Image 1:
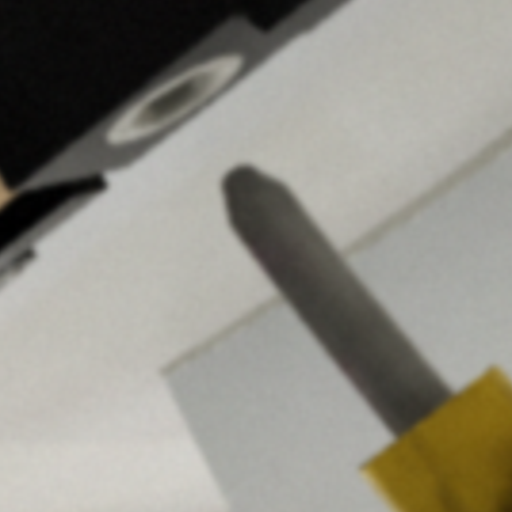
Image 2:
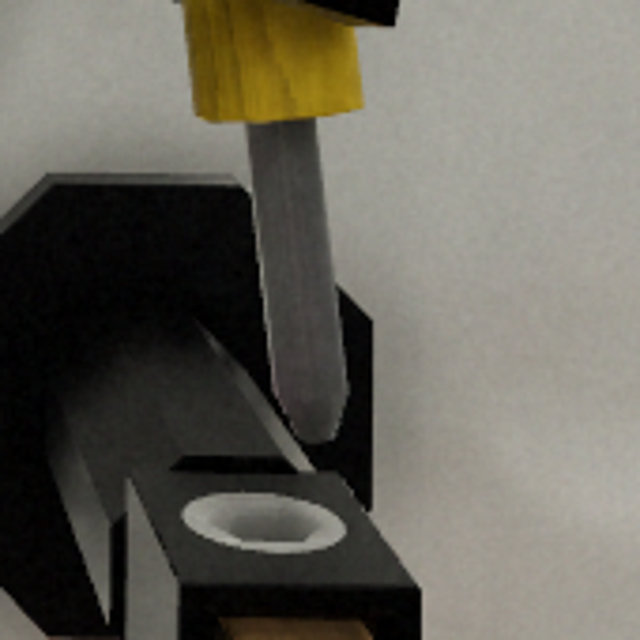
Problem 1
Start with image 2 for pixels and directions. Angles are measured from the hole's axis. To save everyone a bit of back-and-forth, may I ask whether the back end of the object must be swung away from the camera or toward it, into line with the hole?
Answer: Toward
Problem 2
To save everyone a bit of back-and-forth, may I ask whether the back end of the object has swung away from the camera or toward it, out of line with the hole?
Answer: Away
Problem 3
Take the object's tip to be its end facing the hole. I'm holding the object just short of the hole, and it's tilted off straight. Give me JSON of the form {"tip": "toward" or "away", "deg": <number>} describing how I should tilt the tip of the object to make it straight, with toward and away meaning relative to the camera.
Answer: {"tip": "away", "deg": 5}
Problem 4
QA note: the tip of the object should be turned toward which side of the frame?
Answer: Left
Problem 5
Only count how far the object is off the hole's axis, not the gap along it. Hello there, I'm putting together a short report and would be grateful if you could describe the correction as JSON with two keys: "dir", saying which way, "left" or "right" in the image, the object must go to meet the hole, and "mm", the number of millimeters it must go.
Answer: {"dir": "left", "mm": 4.5}
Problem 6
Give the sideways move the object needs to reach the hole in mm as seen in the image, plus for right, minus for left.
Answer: -4.5 mm
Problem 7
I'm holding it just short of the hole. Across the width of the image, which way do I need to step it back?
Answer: To the left.
